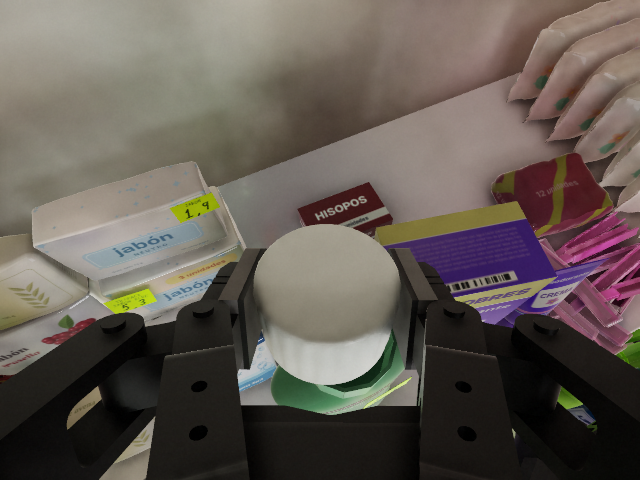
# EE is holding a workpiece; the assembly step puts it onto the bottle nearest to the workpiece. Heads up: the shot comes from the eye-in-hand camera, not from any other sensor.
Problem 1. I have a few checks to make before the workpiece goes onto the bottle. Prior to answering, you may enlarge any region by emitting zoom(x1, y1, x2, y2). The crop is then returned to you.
zoom(180, 210, 450, 480)
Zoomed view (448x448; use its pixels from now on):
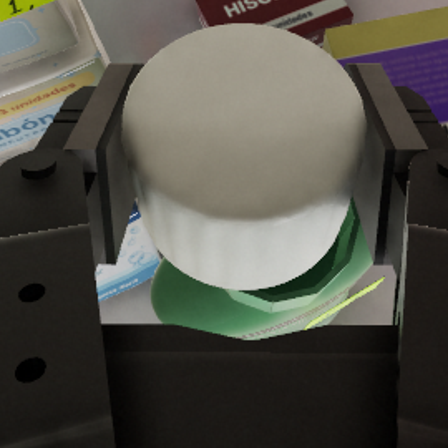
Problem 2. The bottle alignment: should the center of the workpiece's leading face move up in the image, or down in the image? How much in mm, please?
down, 2.7 mm
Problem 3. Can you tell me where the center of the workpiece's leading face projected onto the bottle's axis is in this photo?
[277, 203]
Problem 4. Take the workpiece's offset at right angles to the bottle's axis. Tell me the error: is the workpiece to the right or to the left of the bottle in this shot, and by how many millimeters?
To the left, 7.2 millimeters
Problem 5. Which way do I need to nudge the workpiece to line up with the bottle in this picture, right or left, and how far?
Right, 7.2 mm
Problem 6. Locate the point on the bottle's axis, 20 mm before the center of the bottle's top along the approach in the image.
[278, 191]
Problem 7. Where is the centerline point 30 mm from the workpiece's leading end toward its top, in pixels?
[245, 120]
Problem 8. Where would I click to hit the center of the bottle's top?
[276, 213]
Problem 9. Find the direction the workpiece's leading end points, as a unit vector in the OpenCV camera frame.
[0.00, 0.59, 0.81]
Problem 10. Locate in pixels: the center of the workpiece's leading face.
[242, 190]
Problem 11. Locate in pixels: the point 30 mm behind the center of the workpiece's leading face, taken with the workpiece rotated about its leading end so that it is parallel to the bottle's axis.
[238, 146]
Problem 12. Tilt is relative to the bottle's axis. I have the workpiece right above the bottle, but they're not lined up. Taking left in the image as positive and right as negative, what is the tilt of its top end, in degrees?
-2.1°
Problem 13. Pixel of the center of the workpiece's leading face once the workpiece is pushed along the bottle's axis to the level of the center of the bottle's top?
[243, 201]
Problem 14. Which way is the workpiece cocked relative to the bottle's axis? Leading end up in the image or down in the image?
down
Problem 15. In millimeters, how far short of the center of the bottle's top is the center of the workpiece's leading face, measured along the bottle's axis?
Unclear from nearly end-on: roughly 1 to 16 mm. A side view would help.
